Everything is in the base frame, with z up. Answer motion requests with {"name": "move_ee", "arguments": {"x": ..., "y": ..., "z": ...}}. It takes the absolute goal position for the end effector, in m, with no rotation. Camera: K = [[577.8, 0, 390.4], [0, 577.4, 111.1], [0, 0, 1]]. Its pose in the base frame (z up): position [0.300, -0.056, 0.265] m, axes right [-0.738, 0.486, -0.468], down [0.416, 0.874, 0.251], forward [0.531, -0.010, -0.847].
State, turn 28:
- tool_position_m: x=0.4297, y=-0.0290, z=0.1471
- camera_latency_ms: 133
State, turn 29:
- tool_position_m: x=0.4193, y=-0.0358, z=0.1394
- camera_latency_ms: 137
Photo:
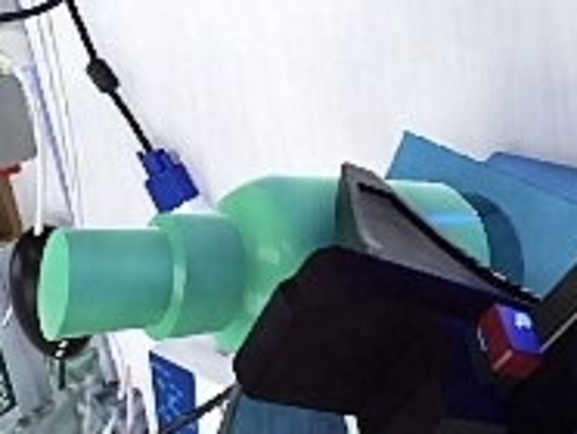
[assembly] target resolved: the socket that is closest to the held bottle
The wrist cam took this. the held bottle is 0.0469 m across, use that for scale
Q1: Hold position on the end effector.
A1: {"name": "move_ee", "arguments": {"x": 0.4193, "y": -0.0358, "z": 0.1394}}
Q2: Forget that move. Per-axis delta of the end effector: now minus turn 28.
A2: x=-0.0104, y=-0.0068, z=-0.0077
